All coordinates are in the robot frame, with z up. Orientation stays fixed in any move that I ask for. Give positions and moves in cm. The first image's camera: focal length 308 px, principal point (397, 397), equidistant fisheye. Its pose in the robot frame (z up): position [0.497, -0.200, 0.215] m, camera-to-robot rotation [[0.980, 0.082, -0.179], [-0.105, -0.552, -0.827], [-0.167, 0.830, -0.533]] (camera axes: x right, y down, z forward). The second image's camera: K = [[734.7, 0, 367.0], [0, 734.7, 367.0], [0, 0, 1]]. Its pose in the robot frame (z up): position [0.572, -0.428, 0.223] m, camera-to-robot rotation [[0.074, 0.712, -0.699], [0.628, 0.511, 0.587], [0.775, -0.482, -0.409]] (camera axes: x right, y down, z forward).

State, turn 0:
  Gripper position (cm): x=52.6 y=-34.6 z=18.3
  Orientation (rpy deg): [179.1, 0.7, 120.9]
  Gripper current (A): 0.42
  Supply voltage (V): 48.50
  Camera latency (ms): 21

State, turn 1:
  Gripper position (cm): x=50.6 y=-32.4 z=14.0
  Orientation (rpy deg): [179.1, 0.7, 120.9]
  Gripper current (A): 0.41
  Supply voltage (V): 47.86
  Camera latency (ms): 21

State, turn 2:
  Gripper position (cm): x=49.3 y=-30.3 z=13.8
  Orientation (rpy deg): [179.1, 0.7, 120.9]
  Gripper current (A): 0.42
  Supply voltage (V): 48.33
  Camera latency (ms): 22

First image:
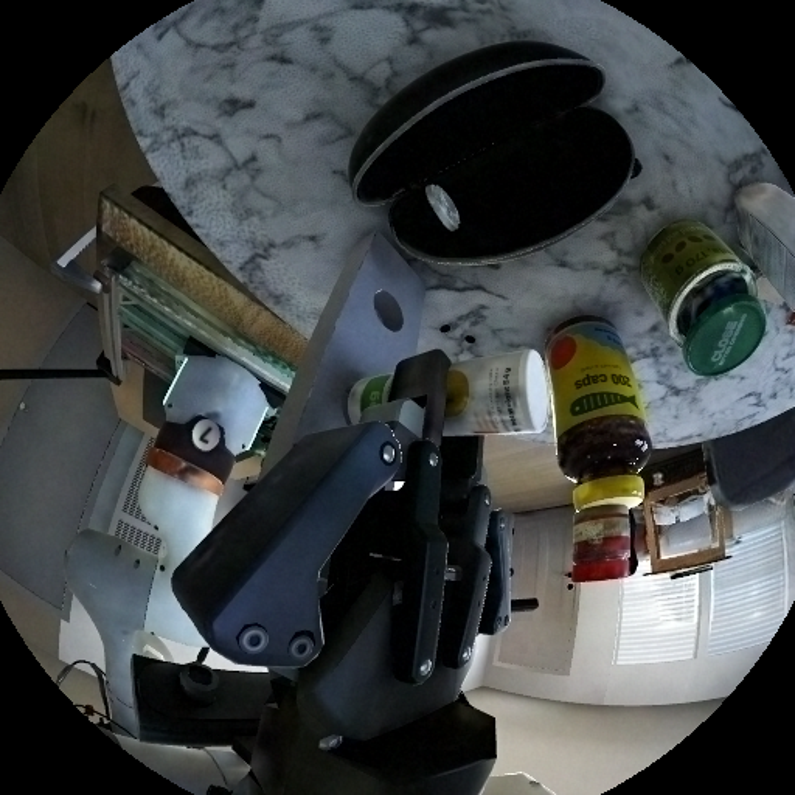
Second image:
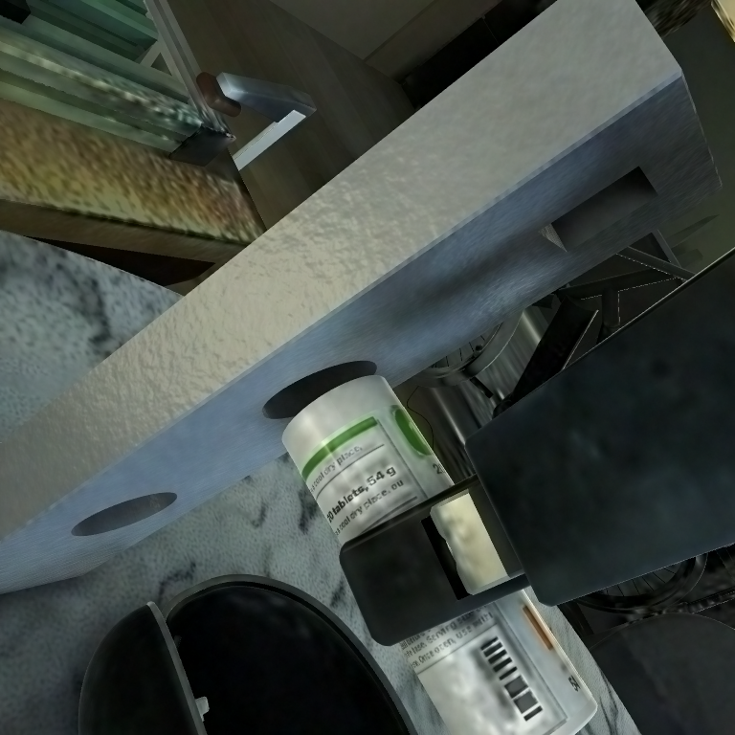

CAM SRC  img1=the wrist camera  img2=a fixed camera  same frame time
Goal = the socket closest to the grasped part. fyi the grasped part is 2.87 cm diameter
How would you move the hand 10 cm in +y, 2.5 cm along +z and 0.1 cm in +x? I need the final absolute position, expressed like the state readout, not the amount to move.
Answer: x=49.4 y=-20.3 z=16.3
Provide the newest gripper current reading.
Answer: 0.42 A
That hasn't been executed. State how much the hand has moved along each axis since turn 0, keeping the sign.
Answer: x=-3.3 y=4.3 z=-4.5
